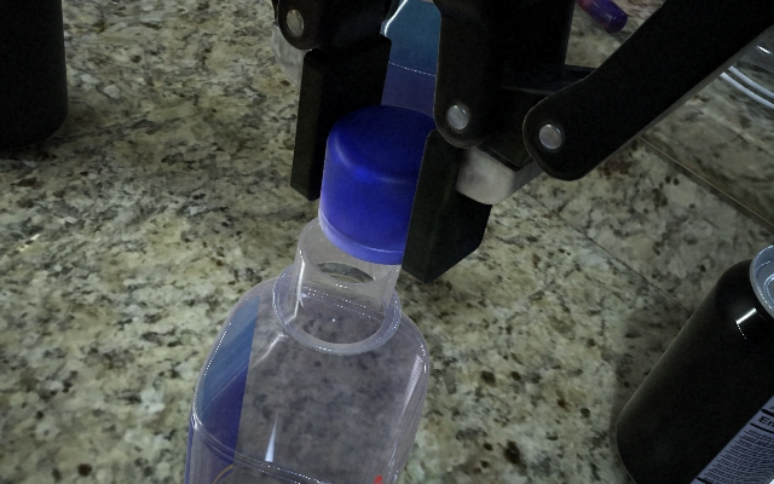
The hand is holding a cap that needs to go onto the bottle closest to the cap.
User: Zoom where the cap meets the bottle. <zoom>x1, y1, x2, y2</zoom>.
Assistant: <zoom>230, 100, 500, 370</zoom>
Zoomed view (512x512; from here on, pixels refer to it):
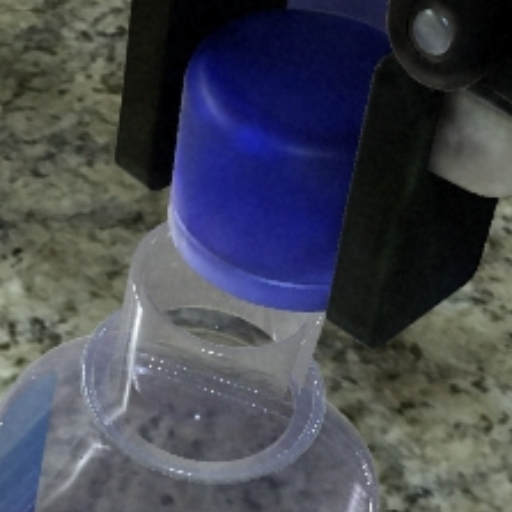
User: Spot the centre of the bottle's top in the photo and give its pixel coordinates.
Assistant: (230, 282)
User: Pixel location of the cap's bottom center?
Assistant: (291, 226)
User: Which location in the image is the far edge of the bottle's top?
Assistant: (249, 216)
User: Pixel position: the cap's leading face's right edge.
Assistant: (413, 251)
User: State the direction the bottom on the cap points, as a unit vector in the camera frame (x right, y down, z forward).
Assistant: [-0.13, 0.73, 0.67]
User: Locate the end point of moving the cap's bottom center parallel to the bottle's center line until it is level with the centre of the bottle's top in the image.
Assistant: (279, 269)
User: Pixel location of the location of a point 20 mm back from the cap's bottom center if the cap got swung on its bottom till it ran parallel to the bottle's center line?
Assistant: (328, 102)
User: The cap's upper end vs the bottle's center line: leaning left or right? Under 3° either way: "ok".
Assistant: Left
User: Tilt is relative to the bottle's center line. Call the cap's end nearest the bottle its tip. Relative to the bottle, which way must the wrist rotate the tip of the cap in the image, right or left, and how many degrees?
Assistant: Left, 5 degrees
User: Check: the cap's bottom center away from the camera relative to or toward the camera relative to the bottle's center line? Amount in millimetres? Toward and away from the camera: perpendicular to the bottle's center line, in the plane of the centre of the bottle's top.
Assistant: Away, 4.5 mm
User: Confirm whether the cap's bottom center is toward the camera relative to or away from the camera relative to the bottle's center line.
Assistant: Away
